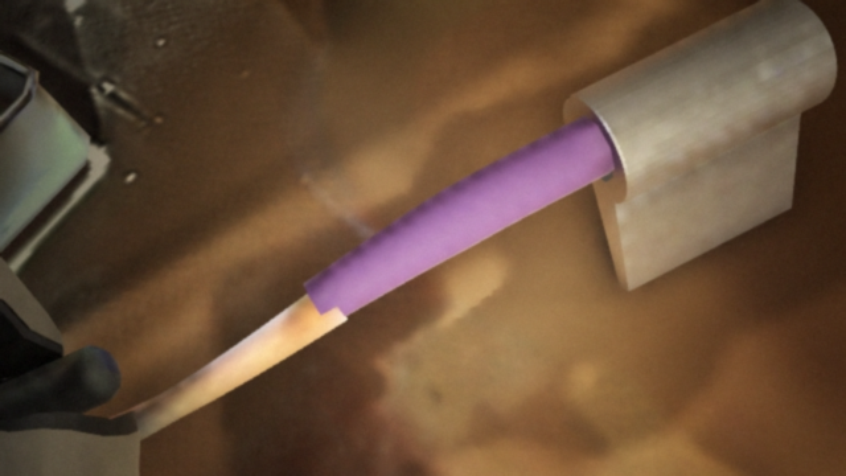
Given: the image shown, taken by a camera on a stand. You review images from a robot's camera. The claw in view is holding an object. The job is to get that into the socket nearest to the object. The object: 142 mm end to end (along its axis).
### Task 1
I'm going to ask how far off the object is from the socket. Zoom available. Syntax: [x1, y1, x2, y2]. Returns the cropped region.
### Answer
[360, 0, 690, 330]
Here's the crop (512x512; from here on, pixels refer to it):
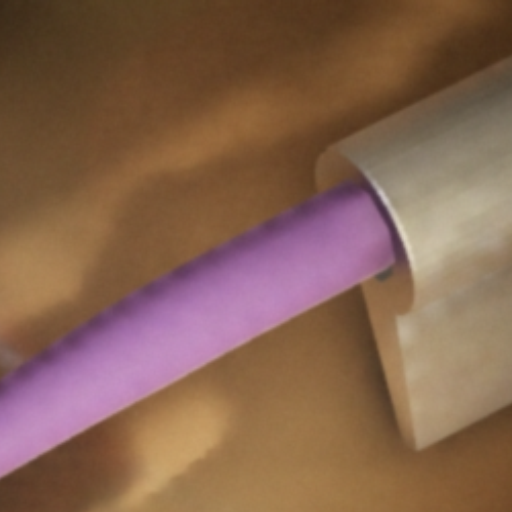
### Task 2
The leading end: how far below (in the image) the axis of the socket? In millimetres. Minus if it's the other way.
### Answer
-0.8
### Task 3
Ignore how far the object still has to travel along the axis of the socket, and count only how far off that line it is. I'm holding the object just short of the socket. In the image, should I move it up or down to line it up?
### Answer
down
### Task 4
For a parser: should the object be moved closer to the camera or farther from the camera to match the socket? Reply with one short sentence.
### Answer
It should be moved farther from the camera.
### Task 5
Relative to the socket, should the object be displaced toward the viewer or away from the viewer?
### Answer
Away from the viewer
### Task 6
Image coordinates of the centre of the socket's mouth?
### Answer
[362, 234]
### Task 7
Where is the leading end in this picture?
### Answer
[367, 224]
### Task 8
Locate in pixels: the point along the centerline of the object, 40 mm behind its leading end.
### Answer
[89, 367]
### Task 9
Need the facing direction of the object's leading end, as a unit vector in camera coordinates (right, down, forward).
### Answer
[0.89, -0.46, 0.03]
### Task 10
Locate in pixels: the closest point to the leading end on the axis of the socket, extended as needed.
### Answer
[358, 236]
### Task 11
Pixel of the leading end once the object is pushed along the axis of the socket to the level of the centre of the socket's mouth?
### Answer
[372, 222]
